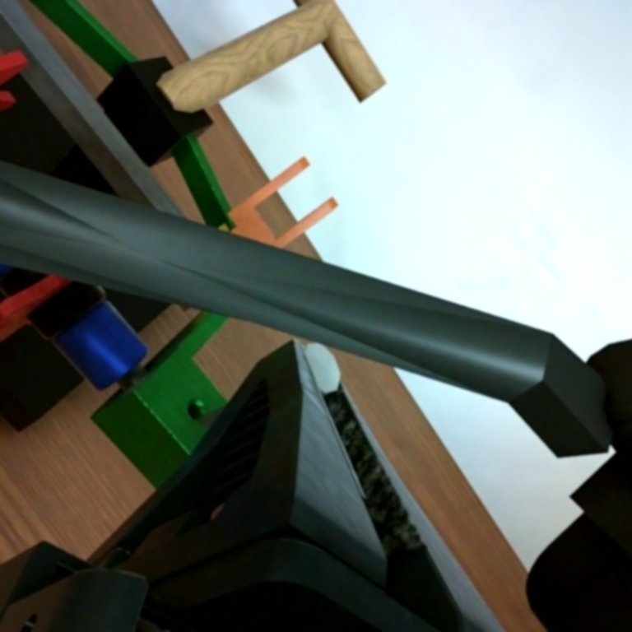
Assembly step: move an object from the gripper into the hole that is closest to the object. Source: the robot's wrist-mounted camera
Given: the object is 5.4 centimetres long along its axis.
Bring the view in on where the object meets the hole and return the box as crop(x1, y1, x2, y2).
crop(120, 380, 240, 500)
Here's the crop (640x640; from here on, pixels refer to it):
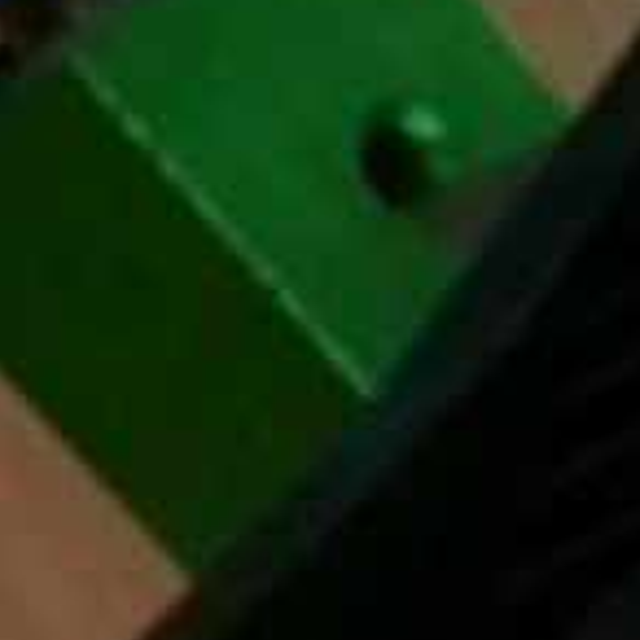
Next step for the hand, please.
Shift the object 4.9 mm up in the image and 8.0 mm away from the camera. Then push it straight in.
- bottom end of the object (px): (428, 234)
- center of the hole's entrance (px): (405, 159)
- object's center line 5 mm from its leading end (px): (479, 210)
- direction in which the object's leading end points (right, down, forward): [-0.73, 0.40, 0.56]
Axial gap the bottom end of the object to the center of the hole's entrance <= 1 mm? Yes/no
no
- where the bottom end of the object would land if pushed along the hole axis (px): (348, 272)
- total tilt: 1°
